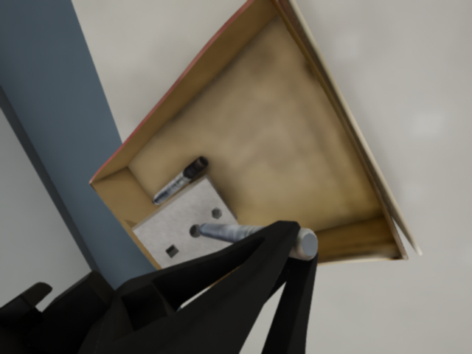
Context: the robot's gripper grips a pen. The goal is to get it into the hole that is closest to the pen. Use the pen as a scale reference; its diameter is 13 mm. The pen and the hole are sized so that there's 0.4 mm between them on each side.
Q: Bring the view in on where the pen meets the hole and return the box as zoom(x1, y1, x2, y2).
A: zoom(150, 200, 250, 300)
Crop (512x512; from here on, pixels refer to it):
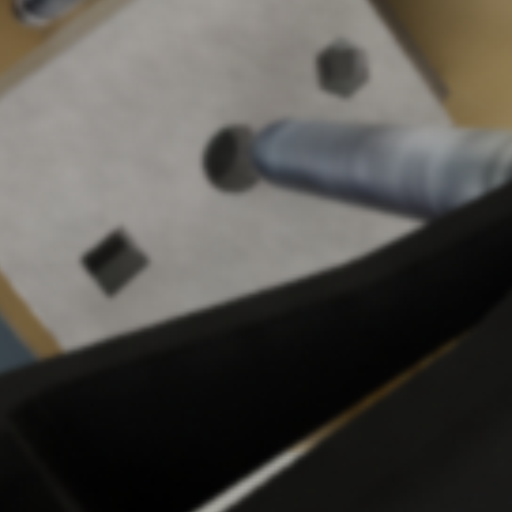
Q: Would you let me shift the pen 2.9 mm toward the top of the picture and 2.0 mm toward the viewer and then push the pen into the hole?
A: Not yet. That move goes the wrong way. Shift the pen 2.9 mm toward the bottom of the picture and 2.0 mm toward the viewer. Then guide it straight in.
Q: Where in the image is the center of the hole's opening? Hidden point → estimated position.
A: (236, 158)
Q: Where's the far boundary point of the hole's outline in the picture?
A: (267, 166)
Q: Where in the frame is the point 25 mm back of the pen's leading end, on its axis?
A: (302, 155)
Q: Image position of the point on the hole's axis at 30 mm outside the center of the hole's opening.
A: (282, 171)
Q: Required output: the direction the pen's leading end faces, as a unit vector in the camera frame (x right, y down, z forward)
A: [-0.46, 0.17, 0.87]
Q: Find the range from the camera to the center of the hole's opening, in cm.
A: 23.3 cm
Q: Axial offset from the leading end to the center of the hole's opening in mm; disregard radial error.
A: Can't tell exactly at this size: probably 0 to 15 mm. A closer look would help.
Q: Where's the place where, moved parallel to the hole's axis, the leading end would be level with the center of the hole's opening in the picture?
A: (249, 147)
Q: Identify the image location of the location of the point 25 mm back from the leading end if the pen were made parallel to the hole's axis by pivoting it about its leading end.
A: (301, 159)
